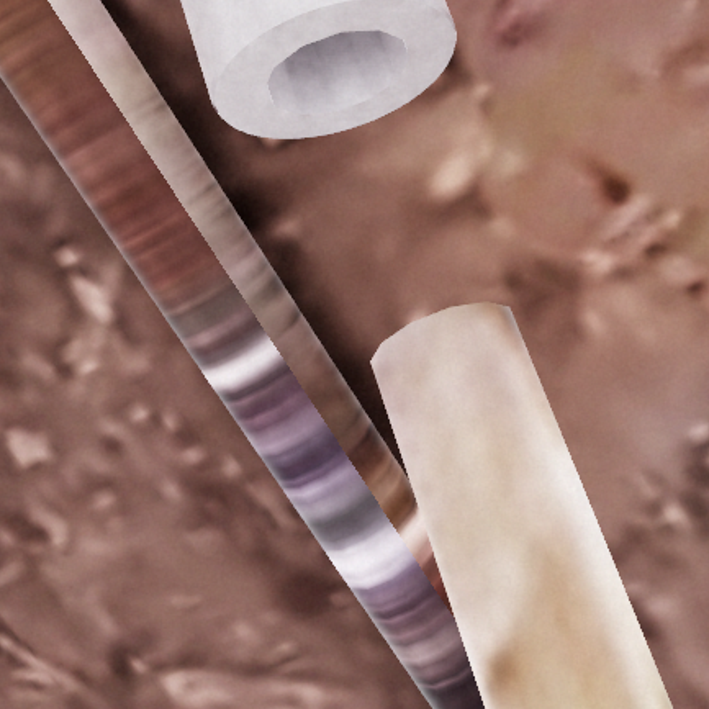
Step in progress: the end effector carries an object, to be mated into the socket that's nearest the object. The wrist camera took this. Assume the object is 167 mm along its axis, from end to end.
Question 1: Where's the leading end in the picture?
(443, 340)

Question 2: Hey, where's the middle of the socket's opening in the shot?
(338, 74)

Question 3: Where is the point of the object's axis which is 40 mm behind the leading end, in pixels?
(566, 673)

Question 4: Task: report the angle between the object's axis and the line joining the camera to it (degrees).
68 degrees

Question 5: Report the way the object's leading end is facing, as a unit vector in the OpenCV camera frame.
[-0.35, -0.83, 0.44]

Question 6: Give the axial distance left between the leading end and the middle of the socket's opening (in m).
0.0378 m

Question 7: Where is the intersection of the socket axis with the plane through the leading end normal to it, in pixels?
(431, 339)

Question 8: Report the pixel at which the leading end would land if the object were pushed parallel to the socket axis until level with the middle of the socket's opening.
(350, 79)

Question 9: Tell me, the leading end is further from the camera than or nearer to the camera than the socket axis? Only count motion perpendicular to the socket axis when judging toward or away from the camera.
Further

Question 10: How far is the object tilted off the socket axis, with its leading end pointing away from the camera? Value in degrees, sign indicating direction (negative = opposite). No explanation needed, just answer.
8

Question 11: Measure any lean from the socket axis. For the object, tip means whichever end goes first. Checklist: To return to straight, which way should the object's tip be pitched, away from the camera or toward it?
The tip should be pitched 8° toward the camera.
